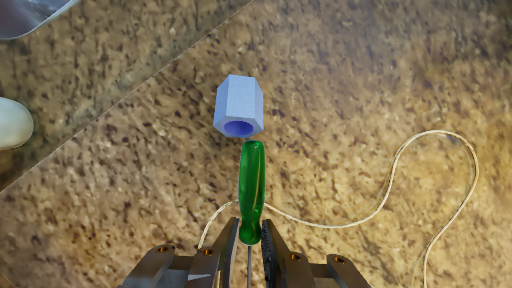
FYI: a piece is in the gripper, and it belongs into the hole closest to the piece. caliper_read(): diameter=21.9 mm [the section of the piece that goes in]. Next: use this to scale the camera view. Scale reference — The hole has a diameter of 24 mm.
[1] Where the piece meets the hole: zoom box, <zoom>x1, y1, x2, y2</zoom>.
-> <zoom>150, 60, 320, 230</zoom>
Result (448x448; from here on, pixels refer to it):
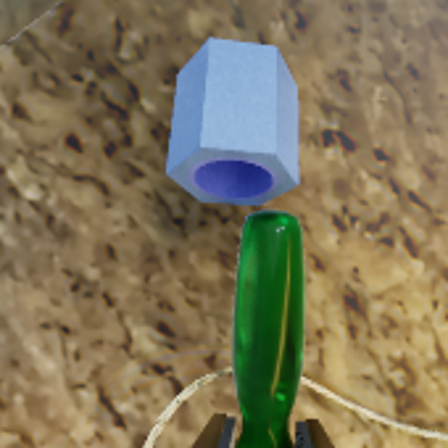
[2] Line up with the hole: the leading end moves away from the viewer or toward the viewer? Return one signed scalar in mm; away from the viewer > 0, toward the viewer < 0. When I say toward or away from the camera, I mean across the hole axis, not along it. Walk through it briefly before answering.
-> Leading end at (272, 210), hole at (233, 180)
Gap along the axis ≈ 7.1 mm
Pushed straight in, it lands at (272, 190)
Its miss has a component of 8.5 px away from the viewer
Scale that way ≈ 1.48 px/mm
Offset = 8.5 / 1.48 = 5.7 mm
So: -5.7
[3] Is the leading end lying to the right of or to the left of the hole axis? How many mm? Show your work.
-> Leading end at (272, 210), hole at (233, 180)
Gap along the axis ≈ 7.1 mm
Pushed straight in, it lands at (272, 190)
Its miss has a component of 39.5 px to the right
Scale that way ≈ 3.21 px/mm
Offset = 39.5 / 3.21 = 12.3 mm
So: right, 12.3 mm
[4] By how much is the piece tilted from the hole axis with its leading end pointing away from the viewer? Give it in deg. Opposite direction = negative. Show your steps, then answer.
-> If it were straight, the piece would be seen about 66° from end-on
It's seen about 93° from end-on
Its back end leans 93 - 66 = 27° away from the viewer, so its leading end points toward the viewer
So: -27
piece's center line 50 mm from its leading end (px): (267, 366)
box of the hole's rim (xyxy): [193, 160, 273, 197]
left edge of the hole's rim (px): (193, 178)
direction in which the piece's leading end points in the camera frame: [0.03, -1.00, -0.08]
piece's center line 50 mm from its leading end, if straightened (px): (269, 380)
